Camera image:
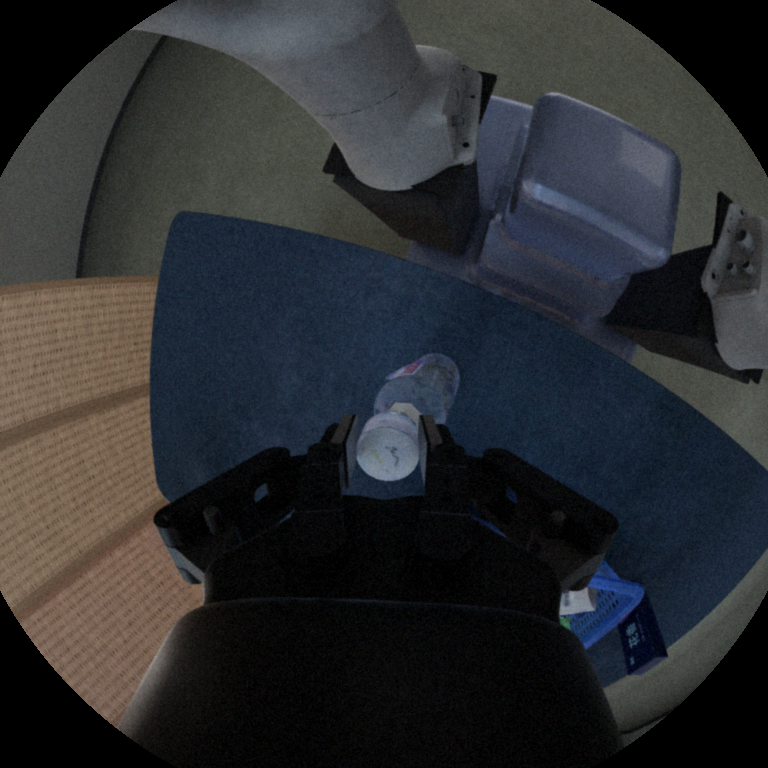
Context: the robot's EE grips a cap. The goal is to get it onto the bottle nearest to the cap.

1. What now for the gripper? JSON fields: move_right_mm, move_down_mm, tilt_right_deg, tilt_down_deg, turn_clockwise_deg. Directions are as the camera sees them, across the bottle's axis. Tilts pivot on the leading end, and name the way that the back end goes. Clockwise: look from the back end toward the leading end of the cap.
{"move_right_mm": -0.8, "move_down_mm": 1.6, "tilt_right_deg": -12, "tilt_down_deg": -3, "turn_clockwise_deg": 0}
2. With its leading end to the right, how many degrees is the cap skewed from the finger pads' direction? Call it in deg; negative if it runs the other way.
5
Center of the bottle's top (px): (395, 430)
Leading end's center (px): (390, 437)
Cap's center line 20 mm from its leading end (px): (387, 454)
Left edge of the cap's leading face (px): (362, 436)
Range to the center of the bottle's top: 18.7 cm
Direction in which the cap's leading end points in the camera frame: [0.11, -0.29, 0.95]
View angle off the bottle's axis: 27°
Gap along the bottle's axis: 13.9 mm
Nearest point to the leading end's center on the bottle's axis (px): (389, 439)
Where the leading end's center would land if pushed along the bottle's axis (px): (397, 428)
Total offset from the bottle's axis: 1.8 mm
